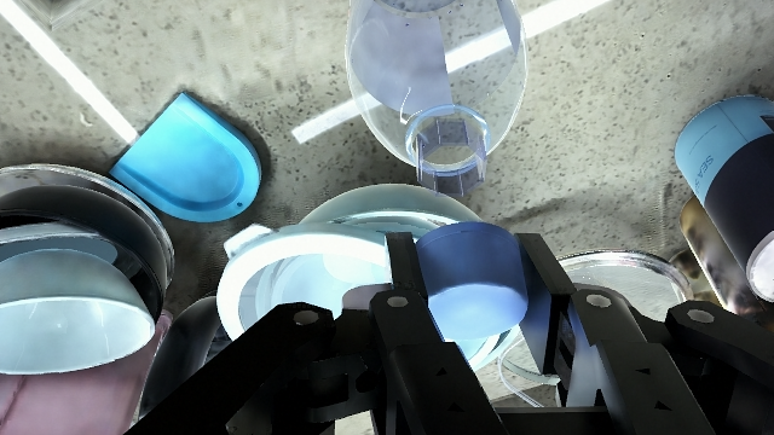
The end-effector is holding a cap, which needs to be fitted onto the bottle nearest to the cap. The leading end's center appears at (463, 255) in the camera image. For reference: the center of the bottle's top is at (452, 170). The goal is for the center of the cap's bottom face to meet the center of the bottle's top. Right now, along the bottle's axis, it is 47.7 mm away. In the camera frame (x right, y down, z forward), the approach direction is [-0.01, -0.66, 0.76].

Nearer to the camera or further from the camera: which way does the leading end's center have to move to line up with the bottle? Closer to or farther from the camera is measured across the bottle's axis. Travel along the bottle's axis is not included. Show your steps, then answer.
Leading end at (463, 255), bottle at (452, 170)
Gap along the axis ≈ 47.7 mm
Pushed straight on, it lands at (449, 154)
Its miss has a component of 16.0 px nearer to the camera
Scale that way ≈ 2.4 px/mm
Offset = 16.0 / 2.4 = 6.7 mm
=> Further
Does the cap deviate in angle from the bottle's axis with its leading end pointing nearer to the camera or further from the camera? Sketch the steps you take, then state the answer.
If it were straight, the cap would be seen about 45° from end-on
It's seen about 55° from end-on
Its tail end leans 55 - 45 = 10° further from the camera, so its leading end points nearer to the camera
=> Nearer
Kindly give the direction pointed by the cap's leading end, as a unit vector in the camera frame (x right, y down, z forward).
[-0.02, -0.77, 0.63]
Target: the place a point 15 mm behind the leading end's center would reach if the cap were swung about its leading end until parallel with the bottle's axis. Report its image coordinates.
(469, 296)
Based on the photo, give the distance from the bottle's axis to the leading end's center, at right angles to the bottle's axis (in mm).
6.7 mm
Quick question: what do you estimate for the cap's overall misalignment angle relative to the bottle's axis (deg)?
10°
